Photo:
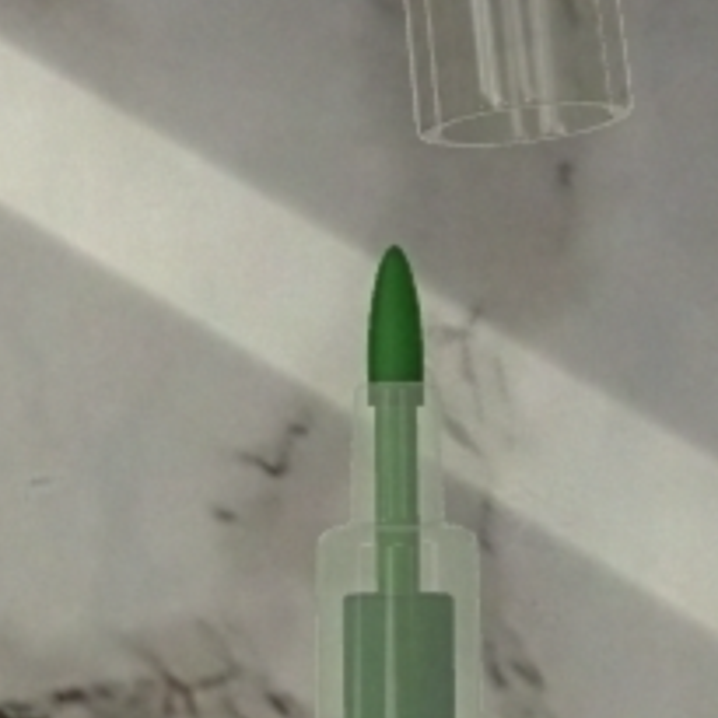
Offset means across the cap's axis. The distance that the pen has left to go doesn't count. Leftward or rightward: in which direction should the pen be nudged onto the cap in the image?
Rightward
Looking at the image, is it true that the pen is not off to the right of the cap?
Yes
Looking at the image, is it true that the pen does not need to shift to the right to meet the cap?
No
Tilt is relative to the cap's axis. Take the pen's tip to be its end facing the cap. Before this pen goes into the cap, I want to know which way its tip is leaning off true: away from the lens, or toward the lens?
Toward the lens
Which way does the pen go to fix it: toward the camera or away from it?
Away from the camera, 9 mm.
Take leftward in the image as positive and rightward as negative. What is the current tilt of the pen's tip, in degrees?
-6°
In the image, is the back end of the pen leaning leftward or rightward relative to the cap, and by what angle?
Leftward, 6°
